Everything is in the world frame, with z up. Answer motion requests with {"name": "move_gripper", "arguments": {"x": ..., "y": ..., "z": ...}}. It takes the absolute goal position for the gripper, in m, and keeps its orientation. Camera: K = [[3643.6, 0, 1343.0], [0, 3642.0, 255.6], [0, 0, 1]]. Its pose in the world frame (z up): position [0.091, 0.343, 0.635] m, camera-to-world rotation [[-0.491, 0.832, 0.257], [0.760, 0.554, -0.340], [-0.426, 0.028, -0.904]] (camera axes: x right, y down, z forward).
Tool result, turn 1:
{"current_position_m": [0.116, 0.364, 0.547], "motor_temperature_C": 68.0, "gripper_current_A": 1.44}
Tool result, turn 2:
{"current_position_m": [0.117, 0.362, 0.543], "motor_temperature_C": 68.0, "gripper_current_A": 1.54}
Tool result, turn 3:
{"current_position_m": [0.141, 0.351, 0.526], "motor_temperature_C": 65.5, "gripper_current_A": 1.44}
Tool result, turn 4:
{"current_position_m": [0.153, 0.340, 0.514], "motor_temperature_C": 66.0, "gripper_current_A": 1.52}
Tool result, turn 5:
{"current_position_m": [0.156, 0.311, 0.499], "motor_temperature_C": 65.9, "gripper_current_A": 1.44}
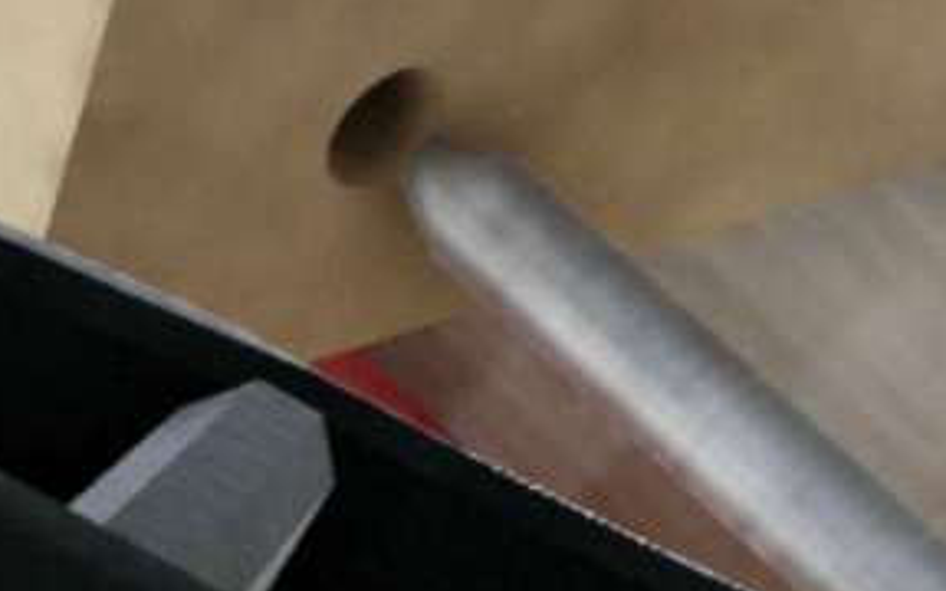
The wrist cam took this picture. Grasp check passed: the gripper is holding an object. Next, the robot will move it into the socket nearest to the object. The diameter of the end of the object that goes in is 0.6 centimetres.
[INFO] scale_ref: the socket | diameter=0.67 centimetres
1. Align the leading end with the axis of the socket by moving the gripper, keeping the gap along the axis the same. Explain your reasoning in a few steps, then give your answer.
Now at [0.156, 0.311, 0.499]
Move by [-0.001, 0.000, 0.003]
x: 0.156 - 0.001 = 0.155
y: 0.311 + 0.000 = 0.311
z: 0.499 + 0.003 = 0.502
So: {"name": "move_gripper", "arguments": {"x": 0.155, "y": 0.311, "z": 0.502}}
